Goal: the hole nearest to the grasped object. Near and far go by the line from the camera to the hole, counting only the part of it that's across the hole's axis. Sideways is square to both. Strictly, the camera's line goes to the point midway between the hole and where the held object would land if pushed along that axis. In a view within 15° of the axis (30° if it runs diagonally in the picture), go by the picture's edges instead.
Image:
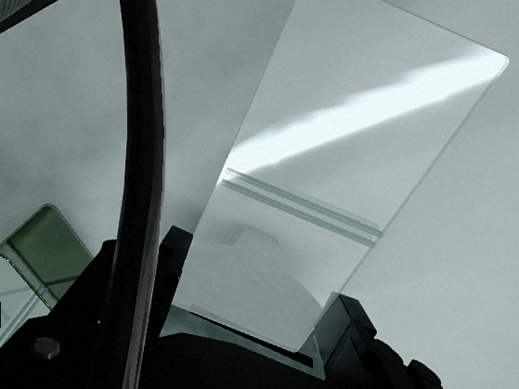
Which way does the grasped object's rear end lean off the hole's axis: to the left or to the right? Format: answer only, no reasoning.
Left
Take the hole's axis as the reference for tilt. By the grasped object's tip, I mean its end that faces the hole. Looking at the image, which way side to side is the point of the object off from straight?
Right
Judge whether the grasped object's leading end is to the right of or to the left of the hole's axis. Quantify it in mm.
8.2 mm left
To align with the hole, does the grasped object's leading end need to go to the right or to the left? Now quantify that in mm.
8.2 mm right
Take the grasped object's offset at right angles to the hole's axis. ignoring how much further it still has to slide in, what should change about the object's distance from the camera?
make it farther
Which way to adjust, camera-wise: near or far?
Far.
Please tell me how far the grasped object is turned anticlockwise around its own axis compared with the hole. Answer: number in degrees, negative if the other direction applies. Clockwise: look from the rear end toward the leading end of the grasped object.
-1
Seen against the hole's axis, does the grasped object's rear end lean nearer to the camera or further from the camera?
Further
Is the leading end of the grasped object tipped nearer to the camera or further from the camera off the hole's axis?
Nearer
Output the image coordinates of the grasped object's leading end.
(230, 326)
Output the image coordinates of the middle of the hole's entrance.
(252, 336)
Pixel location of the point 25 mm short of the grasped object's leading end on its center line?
(259, 277)
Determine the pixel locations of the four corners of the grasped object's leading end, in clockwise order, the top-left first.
(166, 298), (294, 349), (295, 354), (165, 302)
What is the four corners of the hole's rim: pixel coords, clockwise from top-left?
(191, 303), (312, 358), (313, 368), (189, 312)
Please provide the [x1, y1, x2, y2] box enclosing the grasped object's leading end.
[165, 298, 295, 354]
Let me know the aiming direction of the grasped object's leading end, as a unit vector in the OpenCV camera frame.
[-0.36, 0.82, 0.44]
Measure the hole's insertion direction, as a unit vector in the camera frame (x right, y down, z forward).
[-0.42, 0.74, 0.52]
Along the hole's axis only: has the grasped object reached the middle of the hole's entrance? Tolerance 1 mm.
No
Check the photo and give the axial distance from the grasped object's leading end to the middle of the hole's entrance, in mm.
7.2
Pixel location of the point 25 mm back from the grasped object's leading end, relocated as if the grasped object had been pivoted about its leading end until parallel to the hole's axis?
(264, 285)
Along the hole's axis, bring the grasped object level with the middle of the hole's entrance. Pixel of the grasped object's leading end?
(222, 336)
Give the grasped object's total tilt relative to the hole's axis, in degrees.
7
